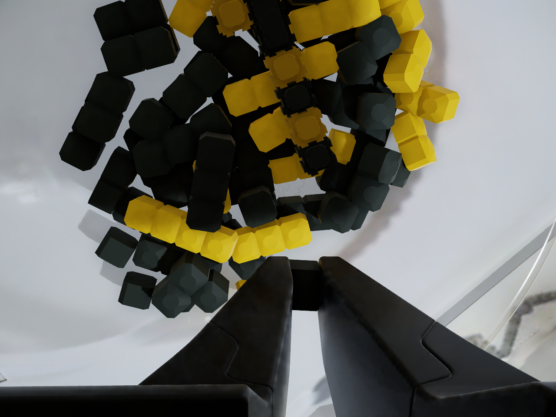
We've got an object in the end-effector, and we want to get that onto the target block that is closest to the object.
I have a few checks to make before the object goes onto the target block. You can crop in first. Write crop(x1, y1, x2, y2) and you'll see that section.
crop(200, 130, 380, 310)
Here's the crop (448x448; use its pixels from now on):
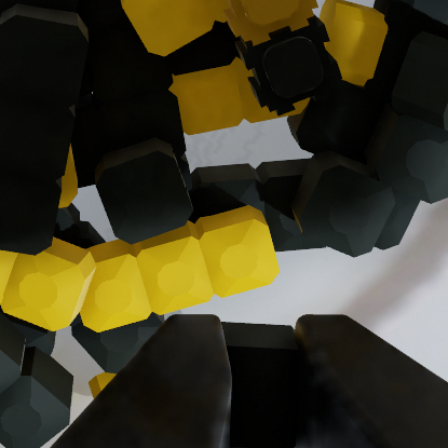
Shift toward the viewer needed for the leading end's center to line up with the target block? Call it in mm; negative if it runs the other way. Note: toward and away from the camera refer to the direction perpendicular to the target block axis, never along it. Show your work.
Leading end at [251, 372], target block at [177, 278]
Gap along the axis ≈ 28.4 mm
Pushed straight on, it lands at [217, 263]
Its miss has a component of 4.6 px toward the viewer
Scale that way ≈ 9.14 px/mm
Offset = 4.6 / 9.14 = 0.5 mm
Answer: -0.5
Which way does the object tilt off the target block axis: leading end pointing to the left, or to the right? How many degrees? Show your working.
Leading end at [251, 372]
10 mm back along its center line: [263, 415]
If it were straight, that would be at [268, 423]
The difference has a component of 3.1 px to the left
At about 13.06 px/mm, that's 3.1 / 13.06 = 0.2 mm
Its rear end leans asin(0.2 / 10) = 1° that way, so its leading end points to the right
Answer: 1° right
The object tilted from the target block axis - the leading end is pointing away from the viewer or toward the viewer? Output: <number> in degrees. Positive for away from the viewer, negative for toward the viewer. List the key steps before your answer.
Leading end at [251, 372]
10 mm back along its center line: [263, 415]
If it were straight, that would be at [268, 423]
The difference has a component of 9.3 px toward the viewer
At about 11.89 px/mm, that's 9.3 / 11.89 = 0.8 mm
Its rear end leans asin(0.8 / 10) = 5° that way, so its leading end points away from the viewer
Answer: 5
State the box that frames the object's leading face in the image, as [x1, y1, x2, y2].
[197, 320, 306, 422]
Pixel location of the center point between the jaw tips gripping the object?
[242, 376]
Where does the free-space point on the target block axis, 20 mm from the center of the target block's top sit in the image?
[193, 352]
